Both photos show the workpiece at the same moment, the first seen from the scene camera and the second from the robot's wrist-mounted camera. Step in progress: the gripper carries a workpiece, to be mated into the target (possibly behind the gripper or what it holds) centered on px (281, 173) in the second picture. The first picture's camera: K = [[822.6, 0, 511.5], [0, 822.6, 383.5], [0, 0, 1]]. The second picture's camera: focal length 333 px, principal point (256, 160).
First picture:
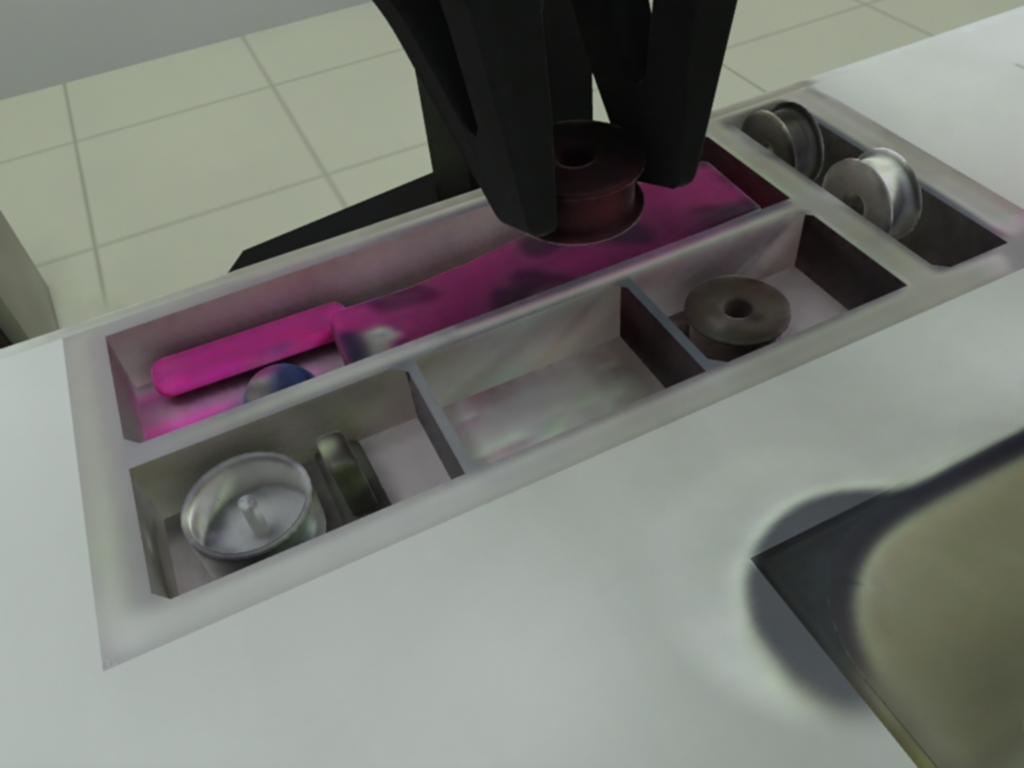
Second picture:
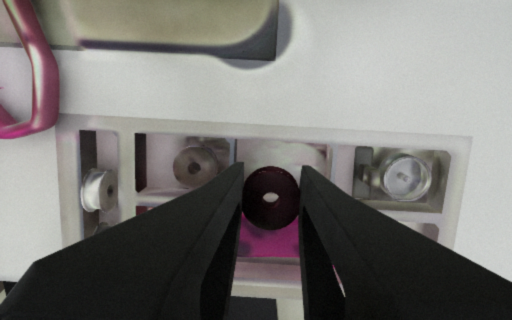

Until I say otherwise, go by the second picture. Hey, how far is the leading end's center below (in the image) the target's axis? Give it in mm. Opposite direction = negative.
0.4

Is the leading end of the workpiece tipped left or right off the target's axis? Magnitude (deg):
0°

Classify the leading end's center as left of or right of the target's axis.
left
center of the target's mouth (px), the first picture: (555, 365)
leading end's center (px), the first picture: (576, 204)
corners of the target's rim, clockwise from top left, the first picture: (413, 359), (621, 280), (706, 371), (476, 469)
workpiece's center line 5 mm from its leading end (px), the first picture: (575, 176)
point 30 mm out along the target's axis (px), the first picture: (547, 227)
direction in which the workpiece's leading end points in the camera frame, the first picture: [0.08, 0.68, 0.73]
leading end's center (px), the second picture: (270, 194)
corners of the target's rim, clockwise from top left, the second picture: (234, 138), (334, 144), (327, 206), (231, 201)
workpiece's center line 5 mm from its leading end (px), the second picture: (270, 198)
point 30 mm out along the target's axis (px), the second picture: (285, 191)
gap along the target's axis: 31.8 mm
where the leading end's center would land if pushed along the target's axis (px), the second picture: (269, 174)
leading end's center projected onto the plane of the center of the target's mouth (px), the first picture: (581, 352)

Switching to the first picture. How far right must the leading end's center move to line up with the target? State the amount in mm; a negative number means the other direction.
-4.7

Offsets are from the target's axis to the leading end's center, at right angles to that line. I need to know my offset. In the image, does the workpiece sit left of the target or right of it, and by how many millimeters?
Right of it, 4.7 mm
